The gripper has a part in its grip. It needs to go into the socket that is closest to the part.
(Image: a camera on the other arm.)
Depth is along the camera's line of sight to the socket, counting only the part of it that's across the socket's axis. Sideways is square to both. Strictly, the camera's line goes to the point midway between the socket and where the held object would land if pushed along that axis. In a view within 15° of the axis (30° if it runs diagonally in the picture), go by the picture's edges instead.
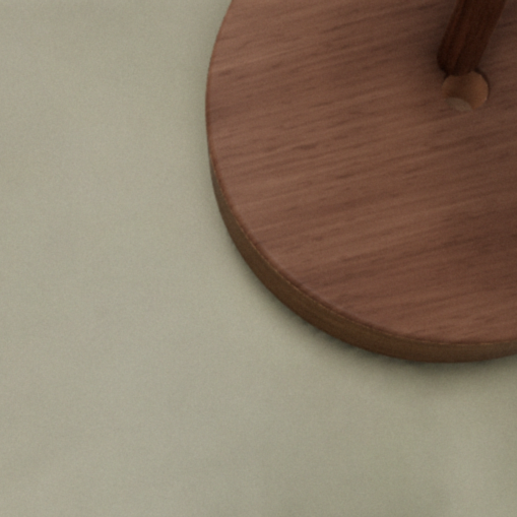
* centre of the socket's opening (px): (466, 88)
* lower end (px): (457, 58)
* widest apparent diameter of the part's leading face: 44 px
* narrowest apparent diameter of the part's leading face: 39 px
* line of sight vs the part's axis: 47.8 deg
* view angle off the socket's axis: 45.1 deg
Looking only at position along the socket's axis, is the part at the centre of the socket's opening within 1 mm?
yes
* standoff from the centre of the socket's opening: 0.3 mm
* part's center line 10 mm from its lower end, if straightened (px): (473, 22)
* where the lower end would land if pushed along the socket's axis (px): (457, 59)
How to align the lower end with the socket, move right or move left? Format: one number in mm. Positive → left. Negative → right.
-5.4
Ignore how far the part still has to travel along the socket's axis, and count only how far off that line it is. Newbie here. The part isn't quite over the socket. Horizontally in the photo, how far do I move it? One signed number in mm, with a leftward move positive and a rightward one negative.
-5.4 mm
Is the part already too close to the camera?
No
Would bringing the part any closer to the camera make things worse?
No
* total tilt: 1.4 deg
